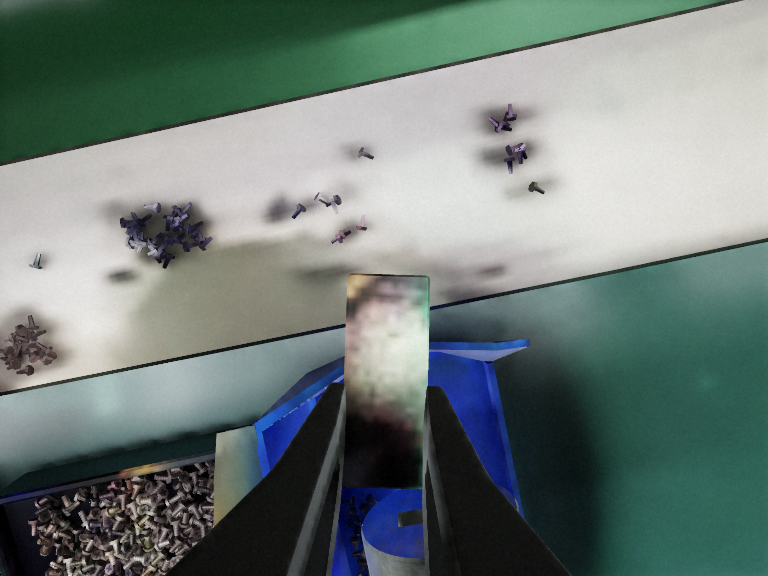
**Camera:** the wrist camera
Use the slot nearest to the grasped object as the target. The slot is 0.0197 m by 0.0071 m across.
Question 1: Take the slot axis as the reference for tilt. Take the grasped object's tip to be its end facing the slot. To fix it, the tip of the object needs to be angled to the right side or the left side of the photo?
It needs to be angled to the right side.
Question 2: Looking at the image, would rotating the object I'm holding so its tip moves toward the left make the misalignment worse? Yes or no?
Yes
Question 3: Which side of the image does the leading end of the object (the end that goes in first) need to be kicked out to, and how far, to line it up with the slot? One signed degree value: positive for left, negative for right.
-13°
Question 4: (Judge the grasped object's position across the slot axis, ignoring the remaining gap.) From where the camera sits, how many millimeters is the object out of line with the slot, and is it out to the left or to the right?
11 mm, to the left
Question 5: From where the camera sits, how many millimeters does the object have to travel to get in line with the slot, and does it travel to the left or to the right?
11 mm, to the right
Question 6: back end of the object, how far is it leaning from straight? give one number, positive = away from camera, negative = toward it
+11°
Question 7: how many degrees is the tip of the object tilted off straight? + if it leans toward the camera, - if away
+11°
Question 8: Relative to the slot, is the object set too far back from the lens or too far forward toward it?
Too far forward toward the lens, 8 mm.
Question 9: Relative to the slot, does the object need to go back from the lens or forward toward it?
Back from the lens, 8 mm.
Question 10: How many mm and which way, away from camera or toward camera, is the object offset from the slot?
8 mm toward the camera.
